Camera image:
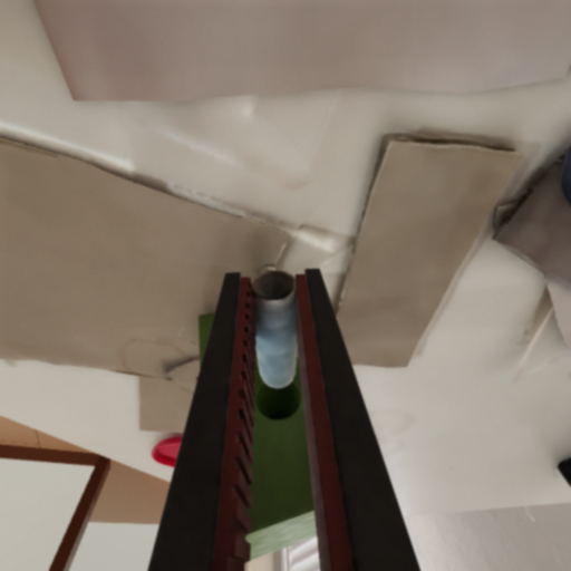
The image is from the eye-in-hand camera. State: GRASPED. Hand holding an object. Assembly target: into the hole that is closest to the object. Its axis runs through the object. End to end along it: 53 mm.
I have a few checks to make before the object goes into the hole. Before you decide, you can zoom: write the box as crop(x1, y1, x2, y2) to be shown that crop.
crop(150, 220, 380, 450)
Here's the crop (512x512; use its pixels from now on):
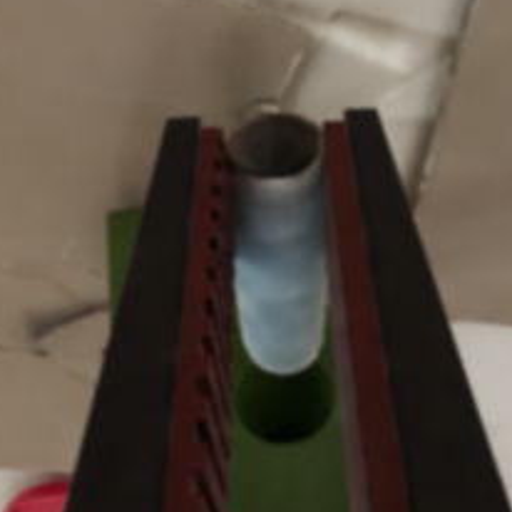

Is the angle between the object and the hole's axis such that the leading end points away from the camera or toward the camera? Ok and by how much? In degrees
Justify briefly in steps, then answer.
If it were straight, the object would be seen about 36° from end-on
It's seen about 29° from end-on
Its tail end leans 36 - 29 = 7° toward the camera, so its leading end points away from the camera
Answer: away, 7 deg

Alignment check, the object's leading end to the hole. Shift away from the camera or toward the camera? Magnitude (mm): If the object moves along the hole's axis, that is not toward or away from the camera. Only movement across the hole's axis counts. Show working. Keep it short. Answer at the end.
Leading end at (284, 342), hole at (285, 396)
Gap along the axis ≈ 21.6 mm
Pushed straight in, it lands at (286, 403)
Its miss has a component of 7.1 px toward the camera
Scale that way ≈ 4.24 px/mm
Offset = 7.1 / 4.24 = 1.7 mm
Answer: away, 1.7 mm
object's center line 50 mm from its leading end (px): (276, 160)
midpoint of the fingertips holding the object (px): (276, 186)
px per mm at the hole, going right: 4.6
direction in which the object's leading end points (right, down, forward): [0.00, 0.73, 0.68]
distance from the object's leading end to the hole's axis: 1.7 mm
